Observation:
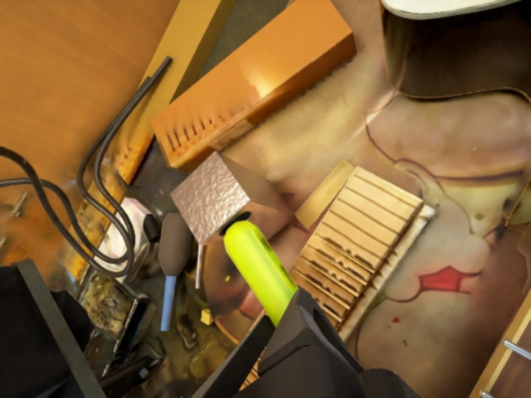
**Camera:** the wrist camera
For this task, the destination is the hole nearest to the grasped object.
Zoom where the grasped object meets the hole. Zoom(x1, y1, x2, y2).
zoom(170, 190, 310, 330)
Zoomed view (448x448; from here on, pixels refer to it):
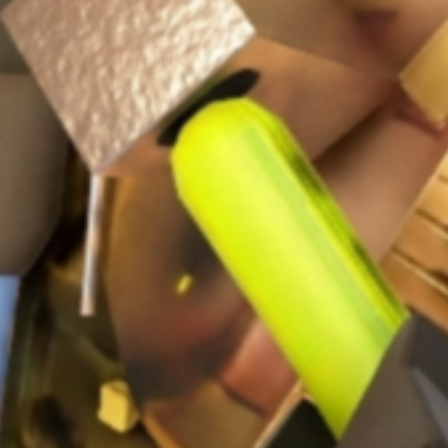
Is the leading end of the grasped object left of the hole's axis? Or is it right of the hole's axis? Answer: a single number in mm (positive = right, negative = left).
-1.7
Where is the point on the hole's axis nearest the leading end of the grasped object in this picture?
(215, 118)
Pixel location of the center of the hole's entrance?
(209, 108)
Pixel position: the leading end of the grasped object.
(204, 117)
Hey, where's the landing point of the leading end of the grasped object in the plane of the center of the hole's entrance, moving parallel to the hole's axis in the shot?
(198, 108)
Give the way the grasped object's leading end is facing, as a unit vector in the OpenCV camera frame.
[-0.55, -0.74, 0.38]
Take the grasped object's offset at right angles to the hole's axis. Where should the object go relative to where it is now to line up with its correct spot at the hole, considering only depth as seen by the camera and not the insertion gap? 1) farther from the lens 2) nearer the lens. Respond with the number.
1
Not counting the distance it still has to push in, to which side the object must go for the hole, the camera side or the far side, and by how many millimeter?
To the far side, 3.8 mm.
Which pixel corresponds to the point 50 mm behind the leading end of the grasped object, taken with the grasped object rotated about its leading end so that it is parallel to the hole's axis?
(349, 340)
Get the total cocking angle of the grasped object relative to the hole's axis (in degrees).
1 degree
